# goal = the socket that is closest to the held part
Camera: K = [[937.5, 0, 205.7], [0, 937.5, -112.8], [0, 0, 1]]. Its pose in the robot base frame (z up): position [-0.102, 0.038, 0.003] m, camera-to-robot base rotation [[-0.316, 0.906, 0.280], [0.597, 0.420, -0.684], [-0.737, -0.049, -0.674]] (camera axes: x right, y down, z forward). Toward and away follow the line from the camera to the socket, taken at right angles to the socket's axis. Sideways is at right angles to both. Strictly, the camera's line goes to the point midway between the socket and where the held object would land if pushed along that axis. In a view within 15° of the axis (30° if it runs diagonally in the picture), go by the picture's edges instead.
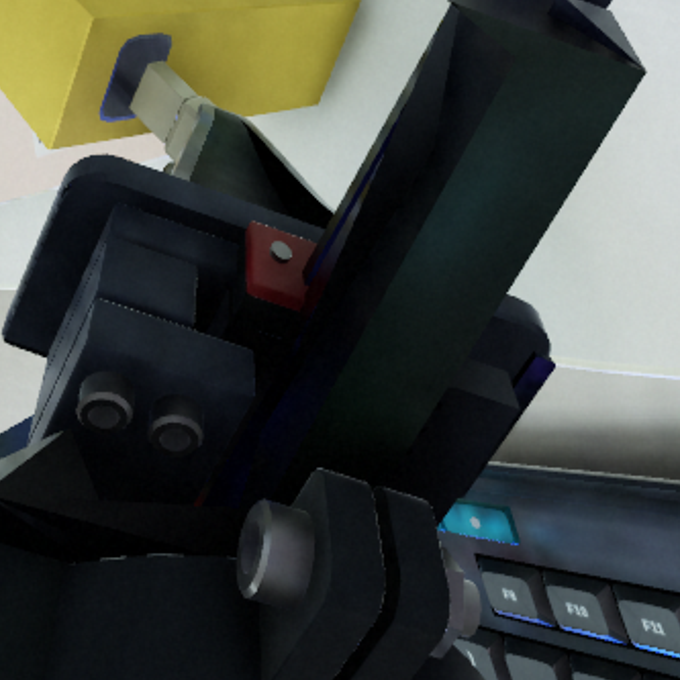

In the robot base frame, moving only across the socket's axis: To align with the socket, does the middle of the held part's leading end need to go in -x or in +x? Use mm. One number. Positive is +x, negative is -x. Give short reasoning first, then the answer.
Move right ≈ -0.5 mm, along [-0.79, 0.00, -0.61]
Move away from the camera ≈ 0.0 mm, along [0.61, 0.00, -0.79]
x: -0.5 × -0.79 + 0.0 × 0.61 = 0.4 mm
=> 0.4

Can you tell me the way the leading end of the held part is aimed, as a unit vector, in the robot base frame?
[-0.09, -0.99, 0.12]

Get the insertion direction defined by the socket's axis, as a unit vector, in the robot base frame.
[0.00, -1.00, 0.00]

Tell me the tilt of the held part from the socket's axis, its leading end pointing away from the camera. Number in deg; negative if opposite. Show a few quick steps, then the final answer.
If it were straight, the held part would be seen about 52° from end-on
It's seen about 60° from end-on
Its rear end leans 60 - 52 = 8° away from the camera, so its leading end points toward the camera
=> -8

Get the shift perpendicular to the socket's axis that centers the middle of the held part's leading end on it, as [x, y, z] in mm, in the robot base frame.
[0.4, 0.0, 0.4]

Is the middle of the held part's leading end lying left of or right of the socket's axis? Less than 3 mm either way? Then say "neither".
neither

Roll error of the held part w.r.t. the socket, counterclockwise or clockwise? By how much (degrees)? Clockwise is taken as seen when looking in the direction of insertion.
0 degrees

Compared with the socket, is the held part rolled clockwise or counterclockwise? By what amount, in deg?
0 degrees

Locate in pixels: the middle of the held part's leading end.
(145, 83)

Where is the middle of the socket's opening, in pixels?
(136, 77)

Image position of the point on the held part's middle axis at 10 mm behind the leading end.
(175, 114)

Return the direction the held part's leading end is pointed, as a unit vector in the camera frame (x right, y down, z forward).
[-0.65, -0.50, 0.57]

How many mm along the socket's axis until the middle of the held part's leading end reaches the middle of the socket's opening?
2.9 mm

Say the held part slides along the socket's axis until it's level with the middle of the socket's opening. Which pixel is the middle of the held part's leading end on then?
(137, 76)

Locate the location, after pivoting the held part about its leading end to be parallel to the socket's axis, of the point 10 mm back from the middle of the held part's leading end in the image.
(172, 111)
